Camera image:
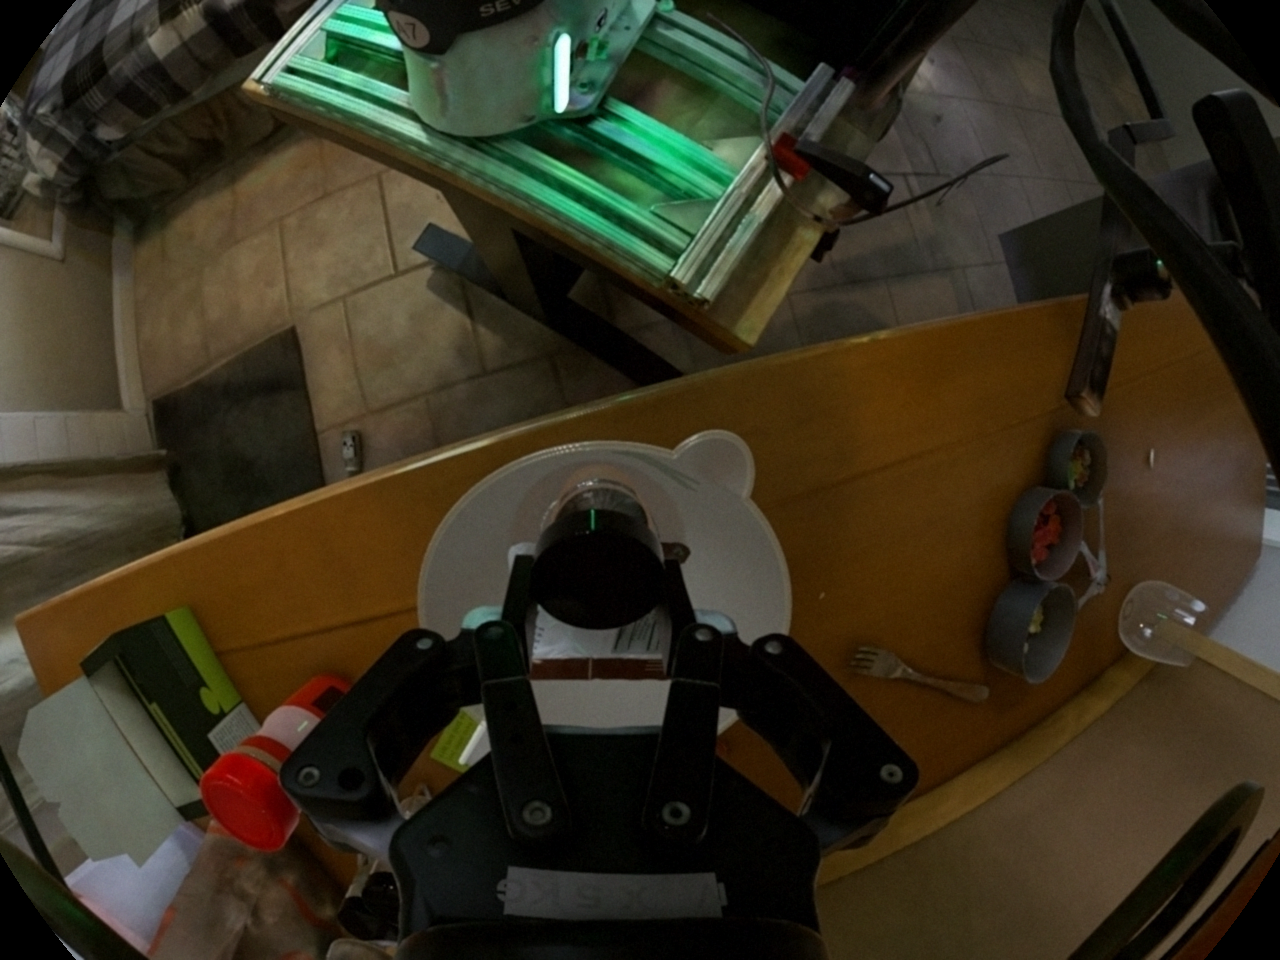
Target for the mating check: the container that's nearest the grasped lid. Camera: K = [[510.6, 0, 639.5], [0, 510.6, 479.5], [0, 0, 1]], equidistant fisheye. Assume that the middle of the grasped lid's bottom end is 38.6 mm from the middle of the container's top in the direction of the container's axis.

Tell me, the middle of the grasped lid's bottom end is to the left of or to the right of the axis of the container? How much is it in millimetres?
left, 2.0 mm
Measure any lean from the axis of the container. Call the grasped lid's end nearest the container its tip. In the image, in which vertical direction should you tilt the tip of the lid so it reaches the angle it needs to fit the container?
Down
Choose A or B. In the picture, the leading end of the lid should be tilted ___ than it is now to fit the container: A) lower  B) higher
A
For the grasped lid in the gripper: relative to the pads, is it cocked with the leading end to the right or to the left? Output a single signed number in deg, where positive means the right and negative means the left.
0
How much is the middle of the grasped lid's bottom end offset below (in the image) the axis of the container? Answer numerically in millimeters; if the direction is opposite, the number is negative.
2.6
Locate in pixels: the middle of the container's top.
[601, 530]
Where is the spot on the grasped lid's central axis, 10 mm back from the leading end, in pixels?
[598, 581]
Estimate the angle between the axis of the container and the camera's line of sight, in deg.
12°
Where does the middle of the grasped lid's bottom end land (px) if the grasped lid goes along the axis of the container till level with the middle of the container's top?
[596, 536]
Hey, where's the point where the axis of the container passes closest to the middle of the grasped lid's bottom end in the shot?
[603, 554]
